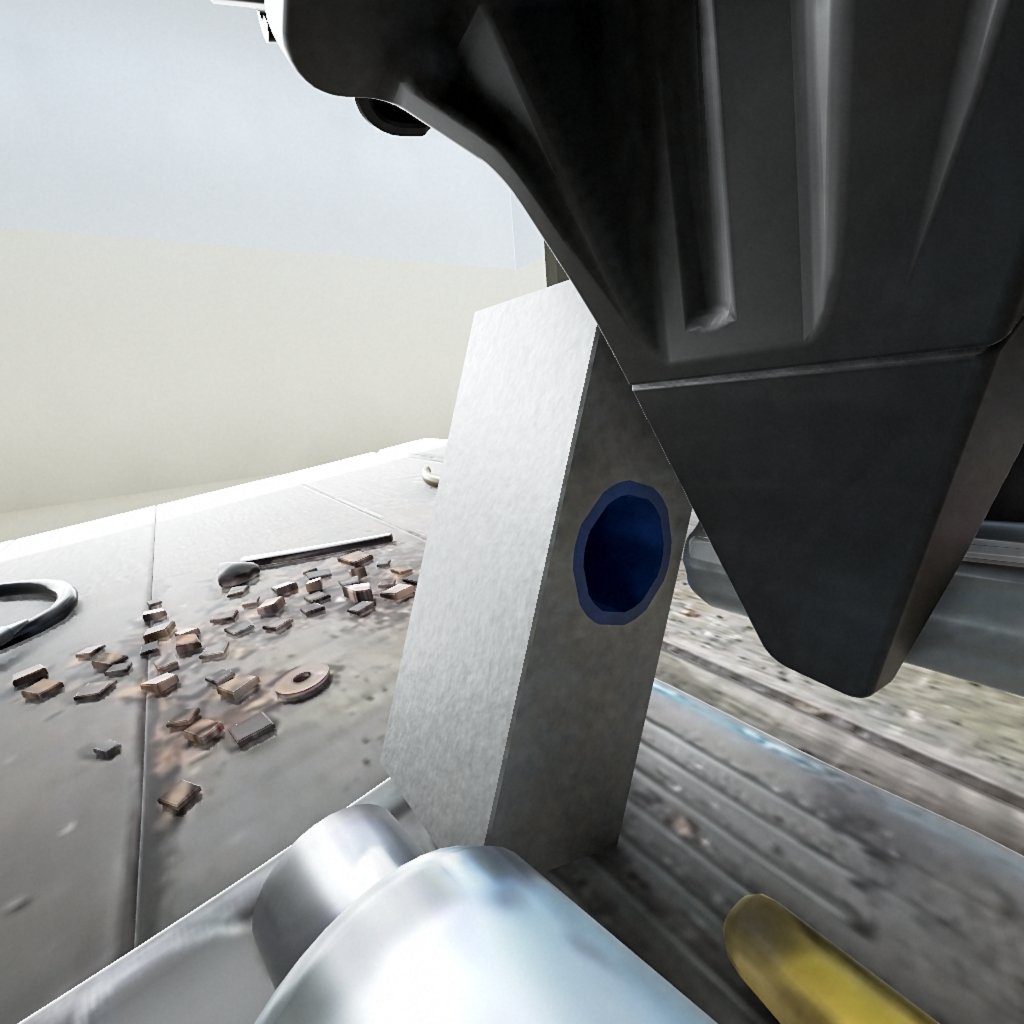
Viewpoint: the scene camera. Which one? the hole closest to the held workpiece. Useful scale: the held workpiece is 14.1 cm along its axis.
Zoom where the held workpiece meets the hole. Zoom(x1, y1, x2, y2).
zoom(404, 200, 1024, 820)
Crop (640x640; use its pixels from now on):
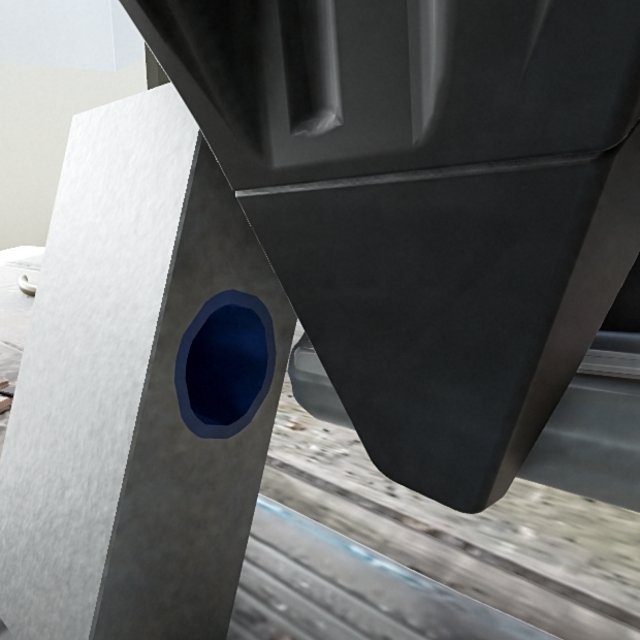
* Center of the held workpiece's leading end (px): x=313, y=364
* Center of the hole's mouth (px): x=229, y=366
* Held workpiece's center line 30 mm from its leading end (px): x=561, y=414
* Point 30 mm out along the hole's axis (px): x=429, y=420
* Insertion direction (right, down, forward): [-0.58, -0.14, 0.80]
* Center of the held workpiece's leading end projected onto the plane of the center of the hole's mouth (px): x=246, y=348
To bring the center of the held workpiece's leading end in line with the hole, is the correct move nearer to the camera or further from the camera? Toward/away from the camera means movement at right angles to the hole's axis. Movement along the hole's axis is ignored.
Nearer
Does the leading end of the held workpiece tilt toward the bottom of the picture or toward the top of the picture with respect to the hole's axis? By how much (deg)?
Down, 1°
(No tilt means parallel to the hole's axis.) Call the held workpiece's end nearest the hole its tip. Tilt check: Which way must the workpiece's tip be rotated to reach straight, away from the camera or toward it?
The tip must be rotated 12° toward the camera.
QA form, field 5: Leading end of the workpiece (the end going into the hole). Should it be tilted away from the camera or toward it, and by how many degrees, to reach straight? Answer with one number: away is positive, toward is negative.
-12°
